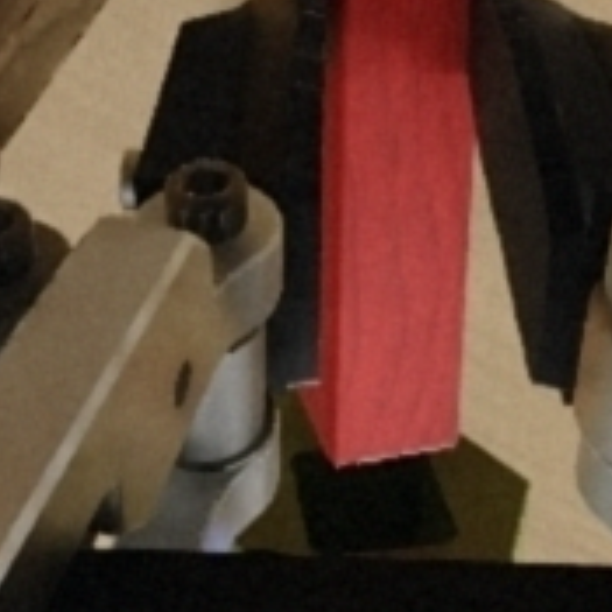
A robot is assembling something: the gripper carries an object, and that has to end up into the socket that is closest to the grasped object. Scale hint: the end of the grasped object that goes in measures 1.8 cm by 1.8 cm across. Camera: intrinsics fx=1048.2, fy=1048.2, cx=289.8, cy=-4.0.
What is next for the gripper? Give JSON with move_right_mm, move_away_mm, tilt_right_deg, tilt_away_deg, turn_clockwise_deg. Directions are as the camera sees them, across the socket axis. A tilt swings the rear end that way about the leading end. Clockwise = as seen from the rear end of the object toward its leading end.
{"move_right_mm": -0.1, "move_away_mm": 0.1, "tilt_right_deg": 1, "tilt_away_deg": -1, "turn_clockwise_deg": 6}

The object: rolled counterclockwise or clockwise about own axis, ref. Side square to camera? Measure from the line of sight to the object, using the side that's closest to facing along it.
Counterclockwise
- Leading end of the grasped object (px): (374, 420)
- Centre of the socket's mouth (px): (370, 494)
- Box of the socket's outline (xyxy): [287, 440, 462, 557]
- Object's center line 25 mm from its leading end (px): (380, 252)
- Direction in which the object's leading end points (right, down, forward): [-0.01, 0.97, 0.25]
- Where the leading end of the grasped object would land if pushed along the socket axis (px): (370, 495)
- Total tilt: 1 deg
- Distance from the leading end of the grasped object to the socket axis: 0.1 mm
